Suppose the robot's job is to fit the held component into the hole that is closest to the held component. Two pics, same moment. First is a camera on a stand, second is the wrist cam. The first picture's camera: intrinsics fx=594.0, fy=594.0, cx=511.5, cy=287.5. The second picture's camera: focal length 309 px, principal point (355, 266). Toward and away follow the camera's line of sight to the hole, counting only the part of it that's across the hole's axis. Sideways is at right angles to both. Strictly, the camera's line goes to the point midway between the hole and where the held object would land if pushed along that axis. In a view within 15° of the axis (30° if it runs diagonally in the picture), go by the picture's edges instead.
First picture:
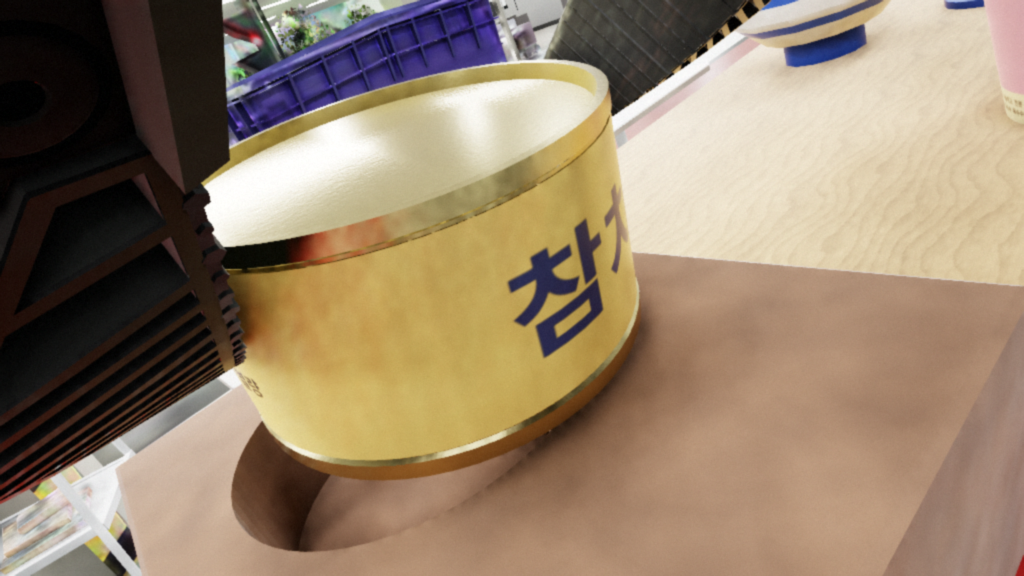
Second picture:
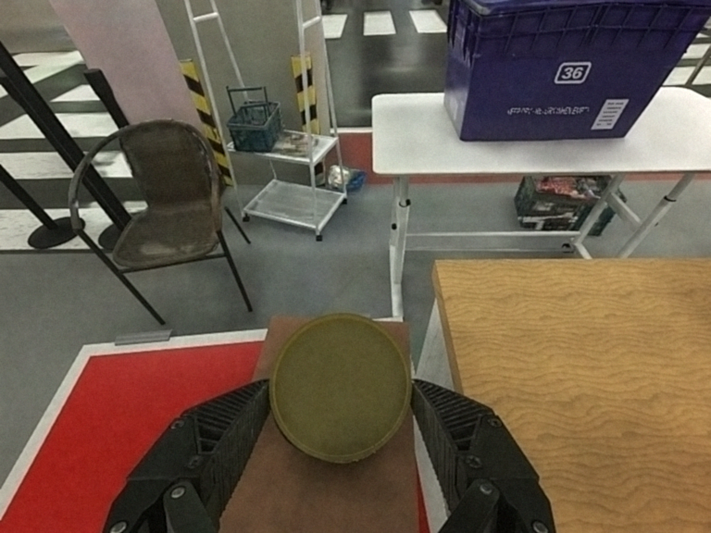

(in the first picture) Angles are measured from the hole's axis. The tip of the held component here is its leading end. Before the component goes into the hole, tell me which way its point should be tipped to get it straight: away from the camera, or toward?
Toward
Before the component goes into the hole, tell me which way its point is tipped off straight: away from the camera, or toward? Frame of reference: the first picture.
Away
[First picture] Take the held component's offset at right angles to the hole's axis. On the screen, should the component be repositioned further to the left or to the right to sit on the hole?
It should be repositioned further to the left.
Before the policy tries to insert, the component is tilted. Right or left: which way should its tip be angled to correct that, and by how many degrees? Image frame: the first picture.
Right, 5 degrees
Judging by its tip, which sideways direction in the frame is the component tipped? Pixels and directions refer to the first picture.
Left
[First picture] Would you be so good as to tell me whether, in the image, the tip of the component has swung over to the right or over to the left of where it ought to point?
It has swung 5° over to the left.
